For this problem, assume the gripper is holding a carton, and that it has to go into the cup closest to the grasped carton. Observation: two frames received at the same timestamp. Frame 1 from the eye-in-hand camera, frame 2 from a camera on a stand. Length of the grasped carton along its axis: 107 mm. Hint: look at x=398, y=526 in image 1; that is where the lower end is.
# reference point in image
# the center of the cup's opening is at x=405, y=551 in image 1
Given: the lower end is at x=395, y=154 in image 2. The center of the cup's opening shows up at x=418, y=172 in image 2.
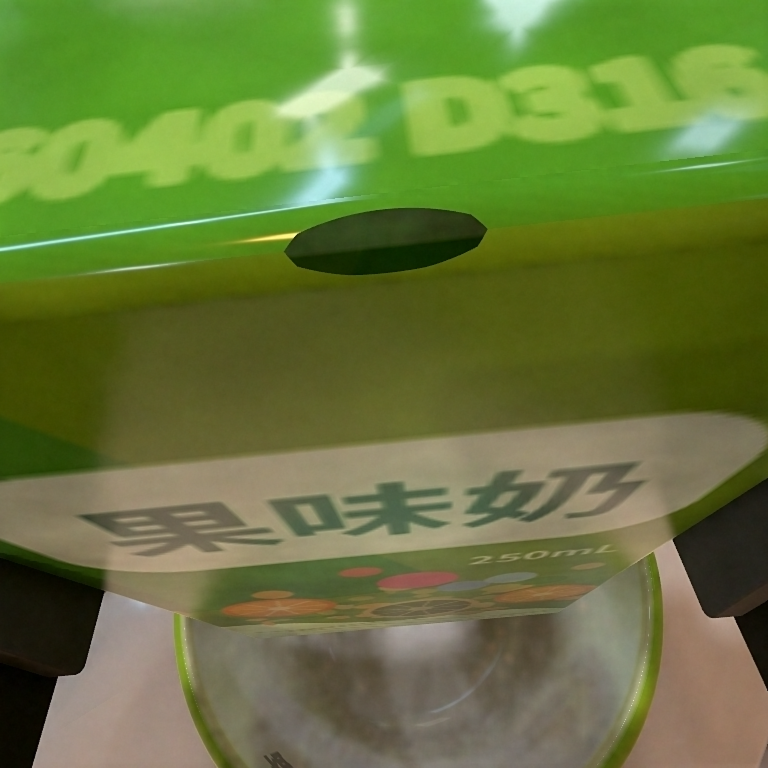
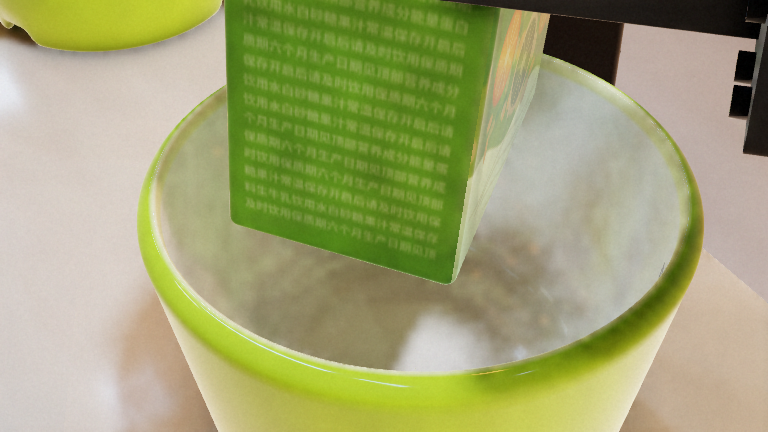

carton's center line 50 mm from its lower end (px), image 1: x=379, y=432
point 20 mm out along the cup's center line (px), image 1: x=397, y=519
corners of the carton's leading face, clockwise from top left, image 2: x=351, y=50, x=534, y=95, x=452, y=291, x=226, y=226
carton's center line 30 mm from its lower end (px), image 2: x=409, y=20
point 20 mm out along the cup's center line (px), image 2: x=419, y=87
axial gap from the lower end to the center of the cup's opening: 4.1 mm
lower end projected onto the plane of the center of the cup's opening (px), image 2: x=395, y=171
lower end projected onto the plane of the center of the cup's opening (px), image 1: x=399, y=532
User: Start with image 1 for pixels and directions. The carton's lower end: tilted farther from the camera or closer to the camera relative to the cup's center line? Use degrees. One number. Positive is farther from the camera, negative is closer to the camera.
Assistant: 5.0
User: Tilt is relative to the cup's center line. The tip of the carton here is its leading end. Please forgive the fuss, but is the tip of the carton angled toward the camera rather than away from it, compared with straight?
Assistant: No
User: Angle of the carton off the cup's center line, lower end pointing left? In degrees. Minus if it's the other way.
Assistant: 0.8
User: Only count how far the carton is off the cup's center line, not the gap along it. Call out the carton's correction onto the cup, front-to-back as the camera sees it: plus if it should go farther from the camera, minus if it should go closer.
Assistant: -4.6 mm
